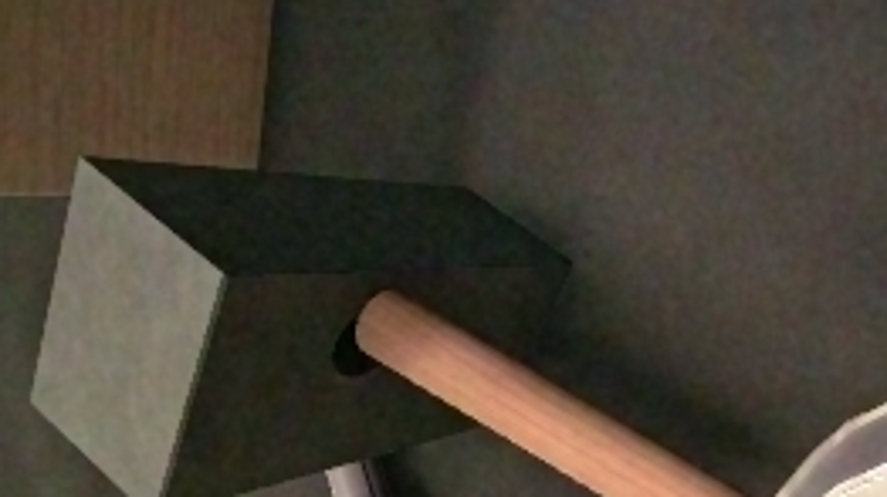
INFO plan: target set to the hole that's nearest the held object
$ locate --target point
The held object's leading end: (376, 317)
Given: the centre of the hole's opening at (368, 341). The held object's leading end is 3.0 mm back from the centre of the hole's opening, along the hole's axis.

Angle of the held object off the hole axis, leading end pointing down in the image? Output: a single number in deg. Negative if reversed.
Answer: 7

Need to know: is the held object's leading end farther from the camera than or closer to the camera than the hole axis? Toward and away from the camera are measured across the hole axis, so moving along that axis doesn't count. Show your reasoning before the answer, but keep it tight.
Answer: Leading end at (376, 317), hole at (368, 341)
Gap along the axis ≈ 3.0 mm
Pushed straight in, it lands at (366, 309)
Its miss has a component of 22.8 px closer to the camera
Scale that way ≈ 3.05 px/mm
Offset = 22.8 / 3.05 = 7.5 mm
=> closer
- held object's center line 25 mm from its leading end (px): (481, 379)
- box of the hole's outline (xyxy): [332, 304, 402, 377]
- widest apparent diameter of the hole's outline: 87 px
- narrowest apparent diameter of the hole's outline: 51 px
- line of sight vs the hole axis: 56 degrees
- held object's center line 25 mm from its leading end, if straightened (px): (468, 390)
